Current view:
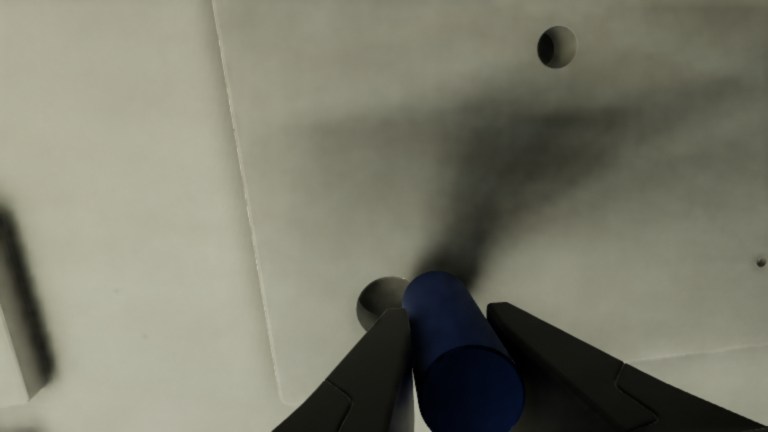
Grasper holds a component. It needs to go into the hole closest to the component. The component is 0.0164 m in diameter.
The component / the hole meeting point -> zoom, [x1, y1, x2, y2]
[280, 102, 610, 432]
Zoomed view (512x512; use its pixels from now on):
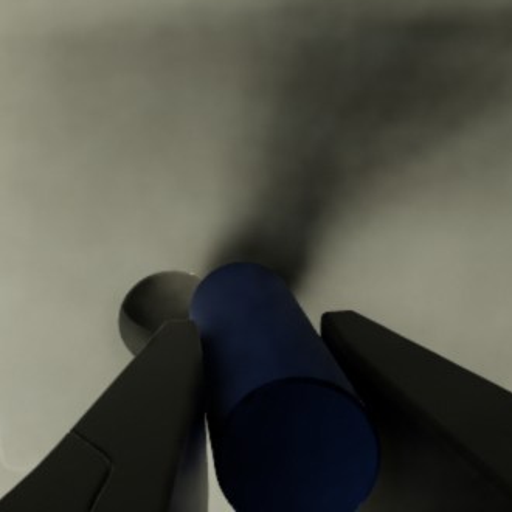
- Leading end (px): (241, 312)
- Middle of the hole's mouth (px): (171, 320)
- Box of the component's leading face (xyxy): [189, 261, 293, 363]
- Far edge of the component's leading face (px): (255, 361)
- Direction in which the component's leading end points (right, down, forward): [-0.02, -0.13, 0.99]
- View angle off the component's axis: 17.9°
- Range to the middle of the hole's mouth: 13.6 cm
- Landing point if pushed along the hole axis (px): (237, 300)
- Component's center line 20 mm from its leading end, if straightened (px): (266, 374)

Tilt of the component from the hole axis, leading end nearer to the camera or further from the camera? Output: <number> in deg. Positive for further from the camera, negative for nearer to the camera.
7.5

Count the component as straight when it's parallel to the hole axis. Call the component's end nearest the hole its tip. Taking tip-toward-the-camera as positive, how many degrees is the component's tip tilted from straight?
-7.5 degrees

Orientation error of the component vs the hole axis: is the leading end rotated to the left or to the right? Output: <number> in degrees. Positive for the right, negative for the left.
0.9

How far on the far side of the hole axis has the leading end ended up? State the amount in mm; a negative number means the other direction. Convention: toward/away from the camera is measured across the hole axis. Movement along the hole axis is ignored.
-0.1

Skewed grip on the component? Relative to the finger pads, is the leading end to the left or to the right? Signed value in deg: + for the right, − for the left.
-0.7

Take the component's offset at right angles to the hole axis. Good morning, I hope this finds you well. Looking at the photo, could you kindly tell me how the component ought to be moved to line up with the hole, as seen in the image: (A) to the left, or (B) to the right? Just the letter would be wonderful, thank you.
A

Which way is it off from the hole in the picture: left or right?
Right
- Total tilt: 7.6°
